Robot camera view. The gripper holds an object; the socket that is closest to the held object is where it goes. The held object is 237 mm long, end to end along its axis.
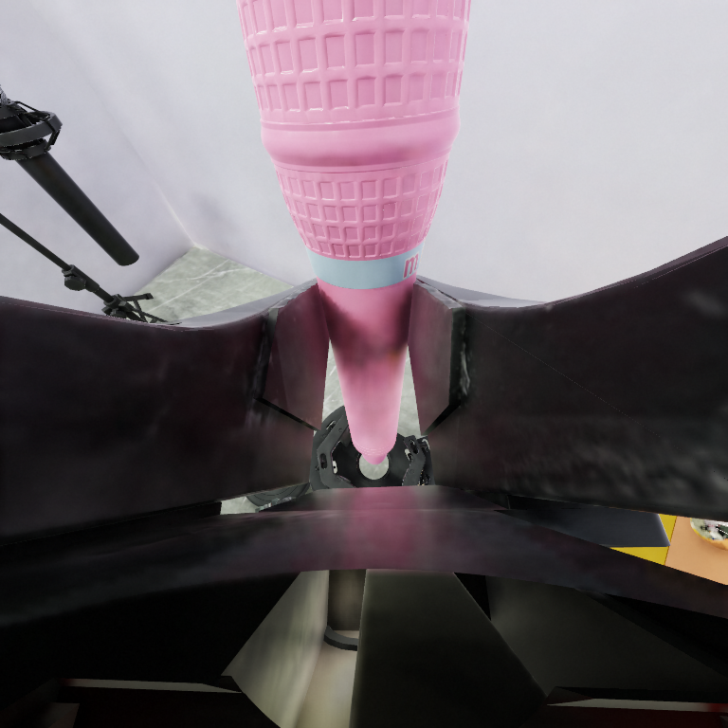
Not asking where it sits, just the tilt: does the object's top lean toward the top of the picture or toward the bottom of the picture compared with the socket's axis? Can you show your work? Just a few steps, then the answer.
Leading end at (374, 455)
50 mm back along its center line: (373, 426)
If it were straight, that would be at (373, 443)
The difference has a component of 18.2 px toward the top of the picture
At about 1.53 px/mm, that's 18.2 / 1.53 = 11.9 mm
Its top leans asin(11.9 / 50) = 14° that way, so its leading end points toward the bottom of the picture
Answer: Up
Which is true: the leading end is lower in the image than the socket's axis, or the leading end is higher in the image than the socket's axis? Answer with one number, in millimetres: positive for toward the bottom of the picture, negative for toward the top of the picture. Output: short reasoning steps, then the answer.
Leading end at (374, 455), socket at (373, 463)
Gap along the axis ≈ 28.7 mm
Pushed straight in, it lands at (375, 459)
Its miss has a component of 3.2 px toward the top of the picture
Scale that way ≈ 1.15 px/mm
Offset = 3.2 / 1.15 = 2.8 mm
Answer: -2.8
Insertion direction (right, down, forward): [0.05, 0.46, 0.88]
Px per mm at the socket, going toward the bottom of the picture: 1.2
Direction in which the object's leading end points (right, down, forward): [0.05, 0.66, 0.75]
